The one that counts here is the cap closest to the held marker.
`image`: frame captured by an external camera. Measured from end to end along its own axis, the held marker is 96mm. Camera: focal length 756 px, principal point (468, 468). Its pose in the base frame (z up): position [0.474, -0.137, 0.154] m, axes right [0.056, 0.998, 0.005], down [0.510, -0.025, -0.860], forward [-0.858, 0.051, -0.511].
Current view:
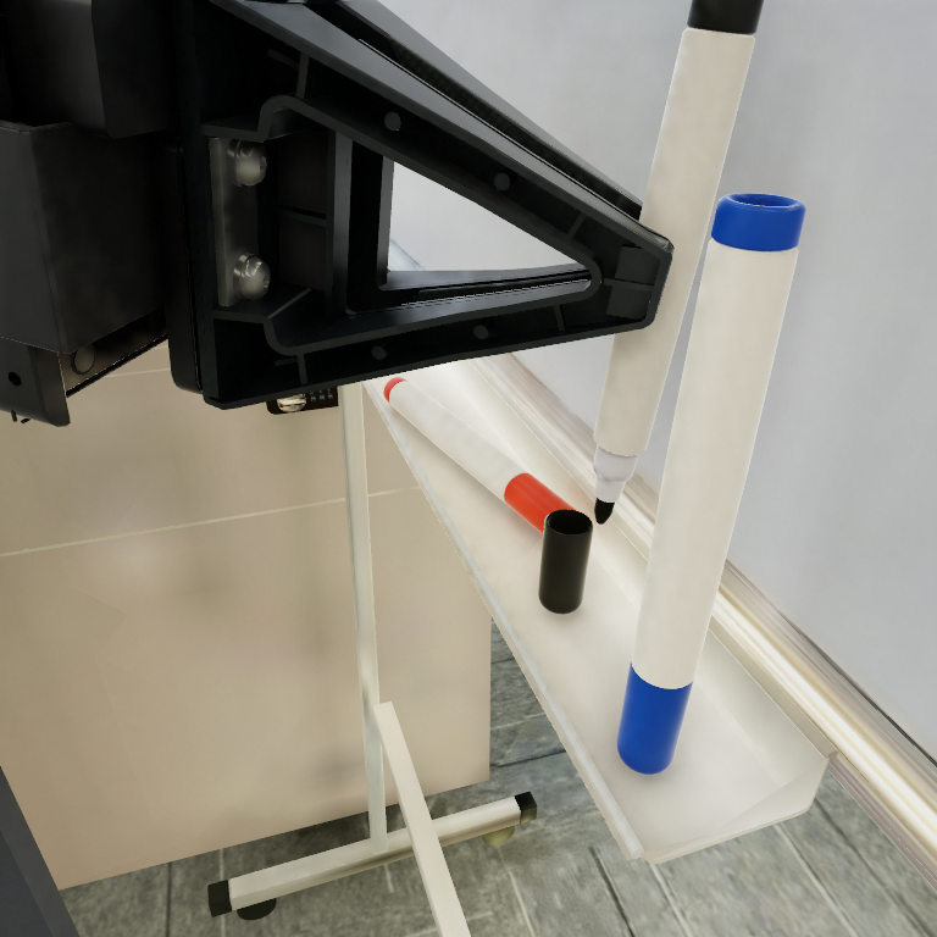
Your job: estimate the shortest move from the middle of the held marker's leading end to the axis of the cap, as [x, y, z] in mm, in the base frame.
[-4.4, -5.7, 0.0]

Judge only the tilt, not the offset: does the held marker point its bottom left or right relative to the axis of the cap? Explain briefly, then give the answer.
Bottom at (600, 523)
50 mm back along its center line: (655, 297)
If it were straight, that would be at (626, 293)
The difference has a component of 29.1 px right
At about 5.74 px/mm, that's 29.1 / 5.74 = 5.1 mm
Its top leans asin(5.1 / 50) = 6° that way, so its bottom points left
So: left

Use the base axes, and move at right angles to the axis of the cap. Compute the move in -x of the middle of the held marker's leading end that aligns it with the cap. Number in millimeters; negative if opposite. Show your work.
Move right ≈ -6.6 mm, along [0.24, 0.97, 0.00]
Move away from the camera ≈ 2.9 mm, along [-0.97, 0.24, 0.00]
x: -6.6 × 0.24 + 2.9 × -0.97 = -4.4 mm
So: +4.4

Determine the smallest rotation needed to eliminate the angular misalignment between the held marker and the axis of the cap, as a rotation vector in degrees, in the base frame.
[5, -2, 0]

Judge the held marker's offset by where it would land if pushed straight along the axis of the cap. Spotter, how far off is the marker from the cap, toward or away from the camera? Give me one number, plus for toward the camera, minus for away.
+2.9 mm

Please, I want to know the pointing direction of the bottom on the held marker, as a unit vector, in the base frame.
[-0.04, -0.09, -0.99]
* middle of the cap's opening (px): (569, 522)
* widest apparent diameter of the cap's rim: 41 px
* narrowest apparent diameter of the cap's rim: 23 px
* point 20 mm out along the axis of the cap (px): (576, 442)
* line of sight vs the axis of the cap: 56 deg
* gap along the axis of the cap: 2.6 mm
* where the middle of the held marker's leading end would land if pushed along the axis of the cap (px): (598, 533)
